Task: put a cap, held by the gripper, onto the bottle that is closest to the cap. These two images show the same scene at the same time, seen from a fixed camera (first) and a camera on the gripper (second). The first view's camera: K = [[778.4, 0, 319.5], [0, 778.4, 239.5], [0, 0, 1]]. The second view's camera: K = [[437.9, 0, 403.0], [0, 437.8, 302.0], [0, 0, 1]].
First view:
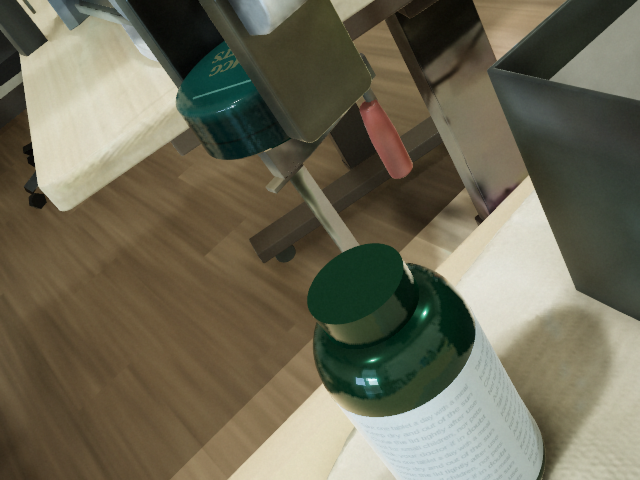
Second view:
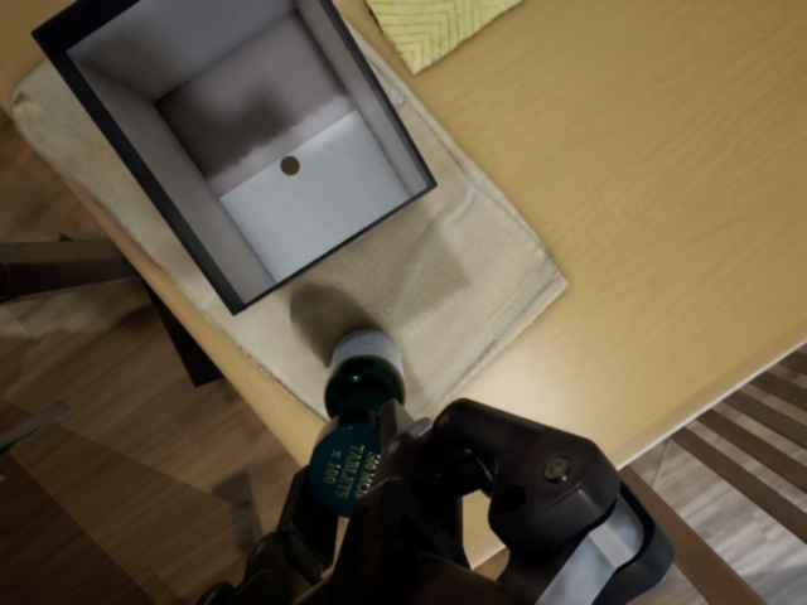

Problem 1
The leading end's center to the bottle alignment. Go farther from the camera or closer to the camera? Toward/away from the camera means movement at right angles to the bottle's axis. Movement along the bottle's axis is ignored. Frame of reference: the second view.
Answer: farther
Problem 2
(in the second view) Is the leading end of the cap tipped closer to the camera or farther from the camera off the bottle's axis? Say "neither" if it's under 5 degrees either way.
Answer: neither
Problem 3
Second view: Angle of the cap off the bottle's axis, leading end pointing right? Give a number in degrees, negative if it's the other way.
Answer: 1
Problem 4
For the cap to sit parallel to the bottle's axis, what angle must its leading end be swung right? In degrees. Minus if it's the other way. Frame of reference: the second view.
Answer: -1
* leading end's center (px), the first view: (276, 105)
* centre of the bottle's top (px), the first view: (354, 282)
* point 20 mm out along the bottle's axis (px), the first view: (322, 233)
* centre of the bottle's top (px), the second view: (364, 413)
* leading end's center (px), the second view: (362, 455)
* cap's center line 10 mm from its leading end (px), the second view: (361, 468)
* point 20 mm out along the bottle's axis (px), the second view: (364, 430)
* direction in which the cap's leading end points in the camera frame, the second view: [-0.05, -0.17, 0.98]
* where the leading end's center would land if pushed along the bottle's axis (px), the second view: (364, 399)
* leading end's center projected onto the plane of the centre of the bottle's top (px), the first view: (380, 271)
